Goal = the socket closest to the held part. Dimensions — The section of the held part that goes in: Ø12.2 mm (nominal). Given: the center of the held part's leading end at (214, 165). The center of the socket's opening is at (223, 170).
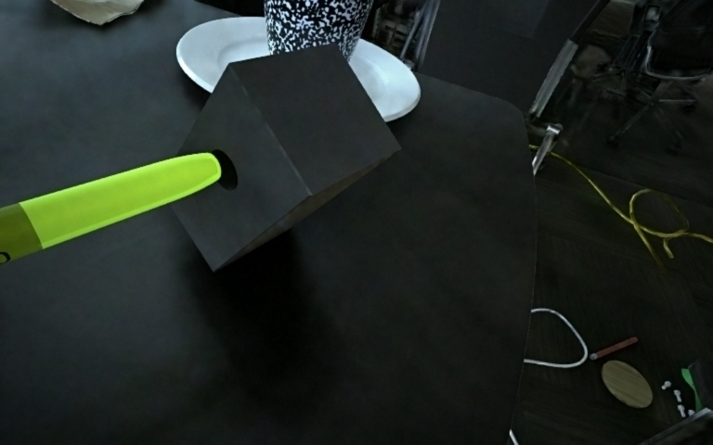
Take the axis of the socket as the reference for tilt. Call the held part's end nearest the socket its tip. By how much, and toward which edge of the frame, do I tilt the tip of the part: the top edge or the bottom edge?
2° toward the top edge

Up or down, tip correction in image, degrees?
Up 2°

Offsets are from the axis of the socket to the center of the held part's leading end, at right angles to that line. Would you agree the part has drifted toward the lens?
Yes

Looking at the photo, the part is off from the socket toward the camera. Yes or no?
Yes

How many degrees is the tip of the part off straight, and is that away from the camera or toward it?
4°, toward the camera

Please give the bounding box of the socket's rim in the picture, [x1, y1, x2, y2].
[209, 149, 237, 190]

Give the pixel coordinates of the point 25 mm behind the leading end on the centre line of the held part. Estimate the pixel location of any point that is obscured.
(136, 191)

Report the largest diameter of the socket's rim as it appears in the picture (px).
45

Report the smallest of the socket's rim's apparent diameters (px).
22

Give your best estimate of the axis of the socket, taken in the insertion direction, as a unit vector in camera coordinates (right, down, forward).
[0.62, -0.41, 0.67]

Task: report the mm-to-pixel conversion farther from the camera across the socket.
1.5

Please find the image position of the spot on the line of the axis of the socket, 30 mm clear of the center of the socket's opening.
(136, 204)

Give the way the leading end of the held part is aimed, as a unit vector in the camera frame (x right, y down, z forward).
[0.68, -0.38, 0.63]

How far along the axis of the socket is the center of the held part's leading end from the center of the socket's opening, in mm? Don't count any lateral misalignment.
4 mm

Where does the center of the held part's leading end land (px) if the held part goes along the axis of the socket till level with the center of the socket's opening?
(224, 162)

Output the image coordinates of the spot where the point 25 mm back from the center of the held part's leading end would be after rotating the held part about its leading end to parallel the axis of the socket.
(140, 193)
